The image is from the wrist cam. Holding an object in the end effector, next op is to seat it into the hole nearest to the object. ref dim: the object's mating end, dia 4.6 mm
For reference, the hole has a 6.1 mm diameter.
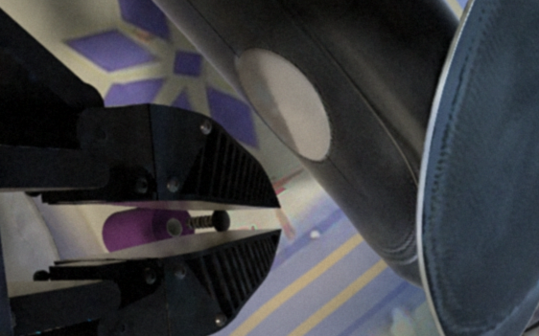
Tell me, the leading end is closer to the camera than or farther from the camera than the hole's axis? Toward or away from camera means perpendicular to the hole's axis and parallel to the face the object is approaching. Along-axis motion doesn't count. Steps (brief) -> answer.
Leading end at x=185, y=223, hole at x=174, y=227
Gap along the axis ≈ 8.1 mm
Pushed straight in, it lands at x=167, y=227
Its miss has a component of 6.6 px closer to the camera
Scale that way ≈ 2.27 px/mm
Offset = 6.6 / 2.27 = 2.9 mm
Answer: closer
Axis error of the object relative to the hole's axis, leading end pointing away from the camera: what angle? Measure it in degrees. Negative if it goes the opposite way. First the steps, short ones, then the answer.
If it were straight, the object would be seen about 45° from end-on
It's seen about 52° from end-on
Its rear end leans 52 - 45 = 7° farther from the camera, so its leading end points closer to the camera
Answer: -7
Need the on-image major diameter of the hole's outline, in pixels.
17
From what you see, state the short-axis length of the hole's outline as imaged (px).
13
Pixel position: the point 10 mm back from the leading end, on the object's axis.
x=210, y=221
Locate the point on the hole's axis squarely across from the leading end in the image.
x=191, y=224
